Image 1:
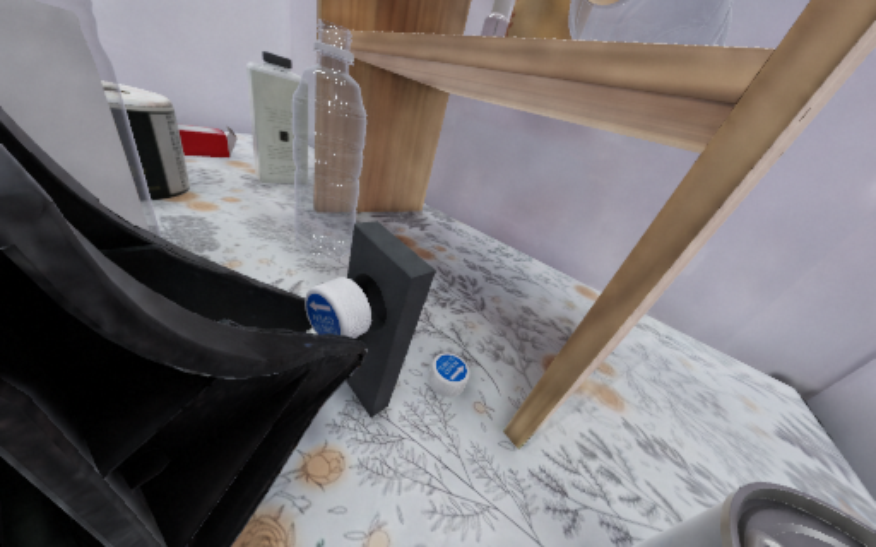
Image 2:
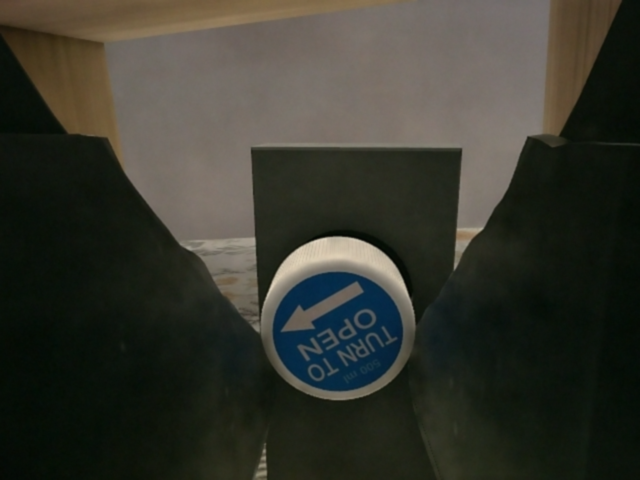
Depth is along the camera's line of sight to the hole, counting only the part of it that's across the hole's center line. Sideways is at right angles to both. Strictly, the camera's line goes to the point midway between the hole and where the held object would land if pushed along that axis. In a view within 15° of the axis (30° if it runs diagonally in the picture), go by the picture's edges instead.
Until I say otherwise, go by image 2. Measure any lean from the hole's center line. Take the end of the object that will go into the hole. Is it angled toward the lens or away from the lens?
Away from the lens
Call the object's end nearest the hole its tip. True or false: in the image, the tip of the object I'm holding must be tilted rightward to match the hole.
True
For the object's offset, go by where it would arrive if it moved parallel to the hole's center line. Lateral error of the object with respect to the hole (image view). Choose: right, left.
Left
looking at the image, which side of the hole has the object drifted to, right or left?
left
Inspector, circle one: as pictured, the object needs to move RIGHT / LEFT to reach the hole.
Right
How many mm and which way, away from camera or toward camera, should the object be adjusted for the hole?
2 mm away from the camera.
